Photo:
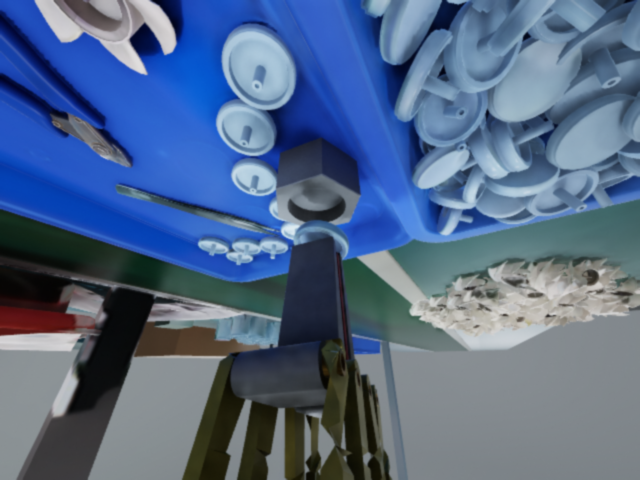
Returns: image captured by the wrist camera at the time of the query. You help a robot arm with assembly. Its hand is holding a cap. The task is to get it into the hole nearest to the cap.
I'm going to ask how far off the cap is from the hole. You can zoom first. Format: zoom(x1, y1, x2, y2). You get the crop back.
zoom(250, 160, 380, 290)
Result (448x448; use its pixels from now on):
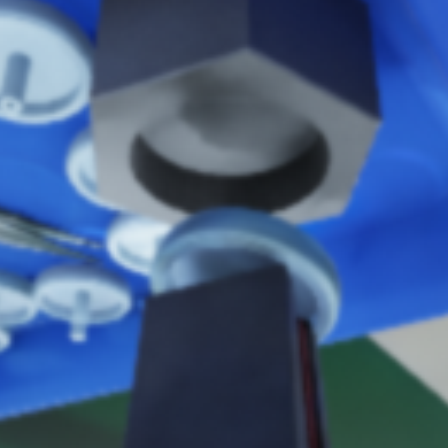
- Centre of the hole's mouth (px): x=229, y=164
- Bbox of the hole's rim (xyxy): [129, 95, 330, 219]
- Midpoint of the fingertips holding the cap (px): x=233, y=332
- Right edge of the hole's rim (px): x=330, y=164
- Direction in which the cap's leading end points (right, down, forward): [0.22, -0.74, 0.64]
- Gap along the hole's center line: 24.1 mm
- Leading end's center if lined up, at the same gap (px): x=229, y=276
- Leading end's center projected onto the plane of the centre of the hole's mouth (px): x=248, y=159
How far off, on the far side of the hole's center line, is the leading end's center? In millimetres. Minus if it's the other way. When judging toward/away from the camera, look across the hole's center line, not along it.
-1.5
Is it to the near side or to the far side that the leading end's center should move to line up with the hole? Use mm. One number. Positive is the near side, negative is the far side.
-1.5
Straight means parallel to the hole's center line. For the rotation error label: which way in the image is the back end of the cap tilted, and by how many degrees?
Left, 13°
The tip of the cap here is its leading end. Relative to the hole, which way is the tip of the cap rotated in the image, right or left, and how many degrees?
Right, 13 degrees
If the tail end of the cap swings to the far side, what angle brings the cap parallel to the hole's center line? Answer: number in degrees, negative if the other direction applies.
+12
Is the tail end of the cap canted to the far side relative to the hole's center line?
No
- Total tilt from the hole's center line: 18°
